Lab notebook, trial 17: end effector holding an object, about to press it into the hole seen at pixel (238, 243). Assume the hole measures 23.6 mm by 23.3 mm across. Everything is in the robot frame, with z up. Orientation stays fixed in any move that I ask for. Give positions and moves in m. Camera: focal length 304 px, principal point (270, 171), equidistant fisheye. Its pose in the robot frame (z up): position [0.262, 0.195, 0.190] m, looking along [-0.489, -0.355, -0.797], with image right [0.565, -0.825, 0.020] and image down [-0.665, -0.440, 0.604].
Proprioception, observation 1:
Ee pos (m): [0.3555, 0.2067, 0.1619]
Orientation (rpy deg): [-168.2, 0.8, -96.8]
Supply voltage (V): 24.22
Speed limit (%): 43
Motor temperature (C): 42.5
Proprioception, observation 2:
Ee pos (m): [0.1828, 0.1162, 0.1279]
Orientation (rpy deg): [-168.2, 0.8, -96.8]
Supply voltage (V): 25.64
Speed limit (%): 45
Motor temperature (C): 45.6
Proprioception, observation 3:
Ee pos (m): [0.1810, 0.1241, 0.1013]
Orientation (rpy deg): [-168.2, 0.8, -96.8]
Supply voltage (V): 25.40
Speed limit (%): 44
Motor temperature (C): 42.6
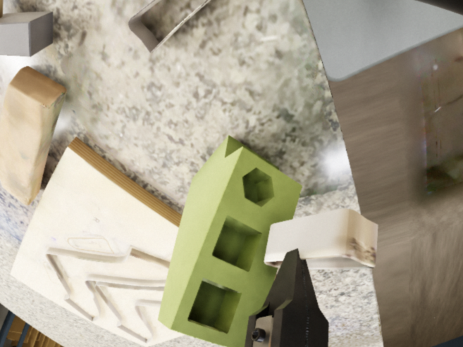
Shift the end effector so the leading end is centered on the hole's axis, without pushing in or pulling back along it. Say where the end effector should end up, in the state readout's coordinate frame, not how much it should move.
[0.1805, 0.1396, 0.1046]
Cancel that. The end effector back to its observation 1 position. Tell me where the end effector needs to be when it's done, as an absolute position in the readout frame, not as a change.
[0.3555, 0.2067, 0.1619]
